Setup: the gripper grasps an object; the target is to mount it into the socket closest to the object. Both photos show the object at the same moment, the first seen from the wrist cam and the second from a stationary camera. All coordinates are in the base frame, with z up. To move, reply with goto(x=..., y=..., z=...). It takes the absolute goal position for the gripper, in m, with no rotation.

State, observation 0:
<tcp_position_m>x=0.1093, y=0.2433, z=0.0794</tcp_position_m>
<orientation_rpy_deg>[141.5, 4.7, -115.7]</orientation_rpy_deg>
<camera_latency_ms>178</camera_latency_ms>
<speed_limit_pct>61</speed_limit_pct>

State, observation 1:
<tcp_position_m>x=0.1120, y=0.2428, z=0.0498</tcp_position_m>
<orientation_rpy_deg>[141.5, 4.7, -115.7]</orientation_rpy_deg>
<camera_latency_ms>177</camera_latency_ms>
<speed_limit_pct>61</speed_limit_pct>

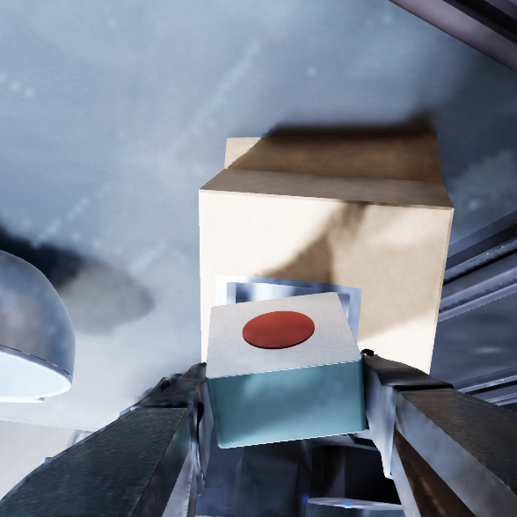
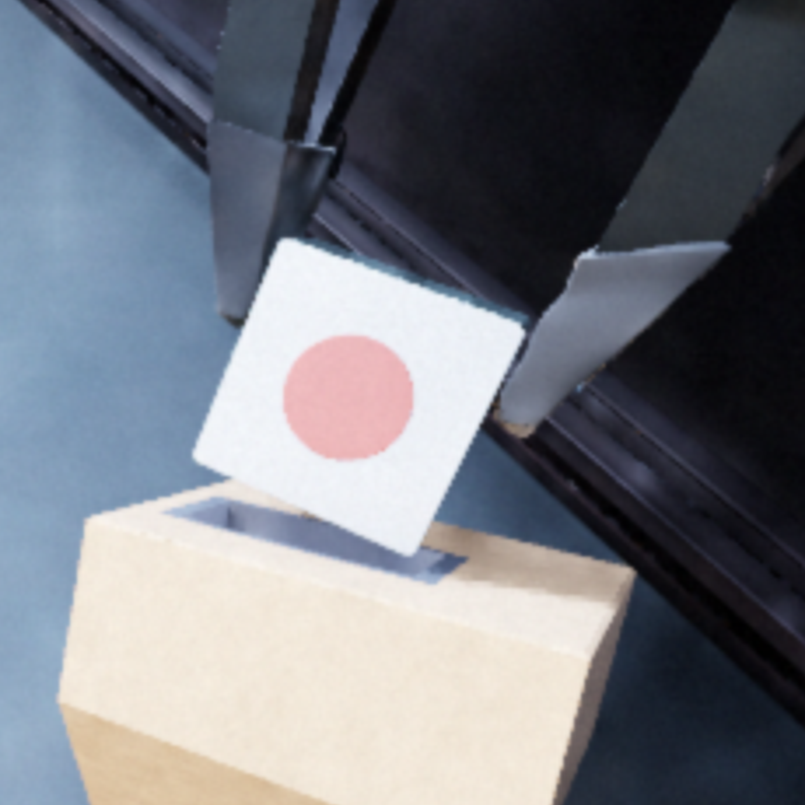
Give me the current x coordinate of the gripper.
0.1120

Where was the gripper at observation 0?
x=0.1093, y=0.2433, z=0.0794
